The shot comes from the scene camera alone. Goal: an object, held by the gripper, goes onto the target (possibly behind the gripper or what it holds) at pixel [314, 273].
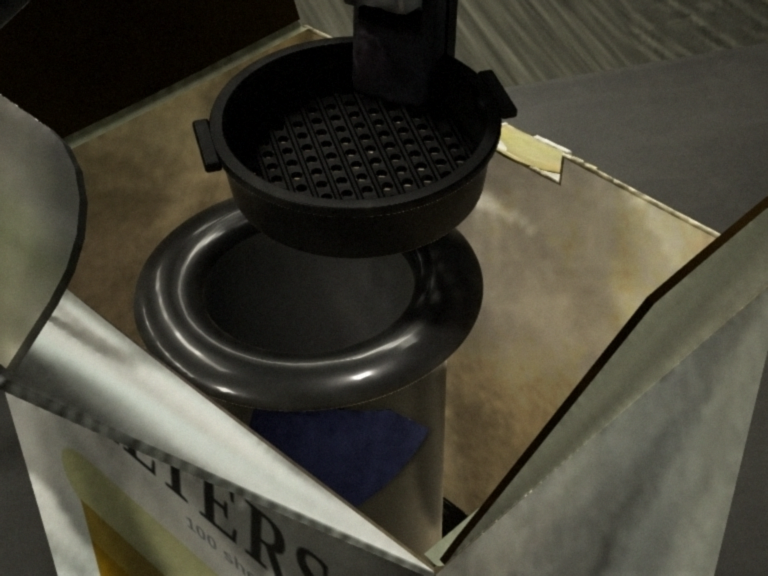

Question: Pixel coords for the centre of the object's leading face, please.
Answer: x=356, y=173

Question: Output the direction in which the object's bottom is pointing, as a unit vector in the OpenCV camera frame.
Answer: [0.03, 0.76, 0.65]

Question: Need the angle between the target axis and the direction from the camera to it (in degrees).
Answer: 50

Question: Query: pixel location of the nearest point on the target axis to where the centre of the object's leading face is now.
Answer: x=310, y=212

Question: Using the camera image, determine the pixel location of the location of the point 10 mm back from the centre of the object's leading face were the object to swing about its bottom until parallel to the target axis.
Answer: x=355, y=138

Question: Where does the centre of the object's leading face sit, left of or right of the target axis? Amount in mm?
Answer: 11.1 mm right

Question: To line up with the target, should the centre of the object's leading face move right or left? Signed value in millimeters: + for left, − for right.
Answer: 11.1

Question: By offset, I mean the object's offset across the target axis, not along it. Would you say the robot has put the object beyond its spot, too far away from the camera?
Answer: Yes

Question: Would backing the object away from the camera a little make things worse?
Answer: Yes
